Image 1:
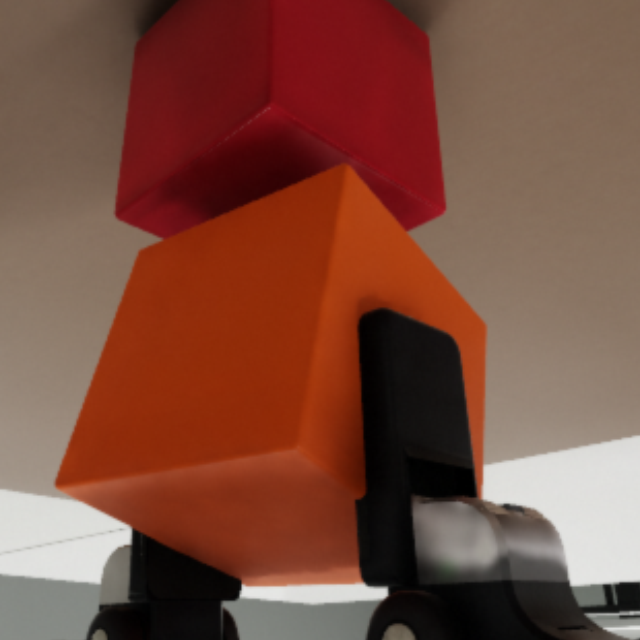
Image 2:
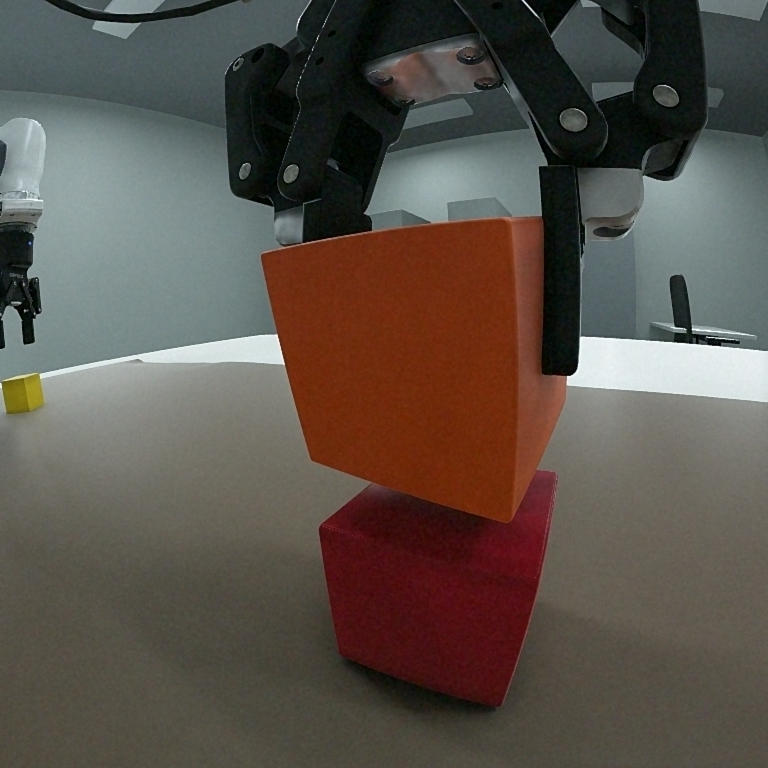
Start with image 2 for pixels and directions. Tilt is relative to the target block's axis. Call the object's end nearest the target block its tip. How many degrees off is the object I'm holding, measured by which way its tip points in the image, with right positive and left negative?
4°
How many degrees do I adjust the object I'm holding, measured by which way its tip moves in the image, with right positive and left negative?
-4°
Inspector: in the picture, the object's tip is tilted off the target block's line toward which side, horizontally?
Right
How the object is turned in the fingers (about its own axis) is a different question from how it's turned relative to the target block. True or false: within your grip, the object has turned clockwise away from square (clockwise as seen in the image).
True
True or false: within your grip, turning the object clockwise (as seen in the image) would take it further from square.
True
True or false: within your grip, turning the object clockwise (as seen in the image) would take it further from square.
True
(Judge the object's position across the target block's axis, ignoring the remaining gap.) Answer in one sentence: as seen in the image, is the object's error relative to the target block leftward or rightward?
Its error is leftward.
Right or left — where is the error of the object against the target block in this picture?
Left
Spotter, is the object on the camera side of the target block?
No
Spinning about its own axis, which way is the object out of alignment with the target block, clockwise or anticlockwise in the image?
It's out clockwise.
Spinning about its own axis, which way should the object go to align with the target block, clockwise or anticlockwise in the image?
It should go anticlockwise.
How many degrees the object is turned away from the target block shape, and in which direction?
8° clockwise
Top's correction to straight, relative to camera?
13° away from the camera.
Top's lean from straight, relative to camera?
13° toward the camera.
